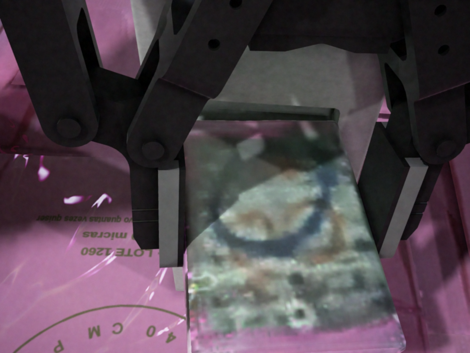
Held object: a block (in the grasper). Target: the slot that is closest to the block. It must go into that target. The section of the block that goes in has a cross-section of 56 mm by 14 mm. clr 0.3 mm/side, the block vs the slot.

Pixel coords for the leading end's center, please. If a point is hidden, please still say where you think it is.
(256, 131)
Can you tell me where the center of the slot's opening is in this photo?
(257, 118)
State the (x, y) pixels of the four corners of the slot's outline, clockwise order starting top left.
(176, 98), (341, 108), (334, 137), (179, 127)
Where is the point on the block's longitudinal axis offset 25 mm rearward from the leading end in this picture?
(266, 188)
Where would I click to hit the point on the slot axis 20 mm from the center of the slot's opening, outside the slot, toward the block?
(254, 161)
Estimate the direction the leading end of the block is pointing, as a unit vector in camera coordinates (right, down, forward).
[-0.10, -0.79, 0.60]
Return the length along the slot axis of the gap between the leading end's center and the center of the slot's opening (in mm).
4.7
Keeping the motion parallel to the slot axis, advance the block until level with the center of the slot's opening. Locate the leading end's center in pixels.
(257, 121)
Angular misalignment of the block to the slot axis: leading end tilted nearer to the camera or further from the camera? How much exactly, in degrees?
1.1° nearer
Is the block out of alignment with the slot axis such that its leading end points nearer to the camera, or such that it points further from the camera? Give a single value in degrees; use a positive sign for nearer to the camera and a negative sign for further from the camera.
1.1
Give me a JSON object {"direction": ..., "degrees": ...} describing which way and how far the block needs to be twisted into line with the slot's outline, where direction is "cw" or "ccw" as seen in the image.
{"direction": "ccw", "degrees": 5.4}
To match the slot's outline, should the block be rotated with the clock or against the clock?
against
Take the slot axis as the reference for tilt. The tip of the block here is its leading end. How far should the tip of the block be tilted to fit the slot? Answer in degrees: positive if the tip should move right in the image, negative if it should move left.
+10.3°
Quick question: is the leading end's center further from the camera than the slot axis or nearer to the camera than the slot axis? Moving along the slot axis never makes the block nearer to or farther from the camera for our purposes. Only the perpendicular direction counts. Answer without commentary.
further
